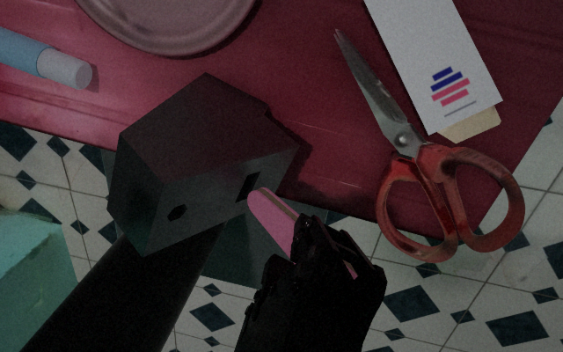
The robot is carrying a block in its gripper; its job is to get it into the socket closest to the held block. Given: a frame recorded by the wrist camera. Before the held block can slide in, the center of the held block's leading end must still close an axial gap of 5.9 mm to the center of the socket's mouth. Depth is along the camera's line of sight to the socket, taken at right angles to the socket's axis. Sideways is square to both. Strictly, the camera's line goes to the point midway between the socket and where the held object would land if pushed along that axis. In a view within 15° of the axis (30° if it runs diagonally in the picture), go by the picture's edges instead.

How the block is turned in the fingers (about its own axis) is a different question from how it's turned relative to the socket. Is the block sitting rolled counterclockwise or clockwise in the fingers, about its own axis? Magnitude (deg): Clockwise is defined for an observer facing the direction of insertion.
17.2 degrees counterclockwise
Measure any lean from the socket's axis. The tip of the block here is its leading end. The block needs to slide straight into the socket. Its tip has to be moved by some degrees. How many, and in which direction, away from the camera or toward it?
3.6 degrees, toward the camera.
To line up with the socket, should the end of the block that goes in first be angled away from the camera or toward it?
toward
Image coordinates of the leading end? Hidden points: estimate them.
x=253, y=193
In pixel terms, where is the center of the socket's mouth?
x=247, y=187
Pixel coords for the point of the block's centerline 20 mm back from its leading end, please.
x=273, y=214
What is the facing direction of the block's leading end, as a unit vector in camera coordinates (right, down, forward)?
[-0.65, -0.62, 0.43]
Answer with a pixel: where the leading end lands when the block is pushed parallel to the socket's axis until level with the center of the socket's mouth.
x=246, y=187
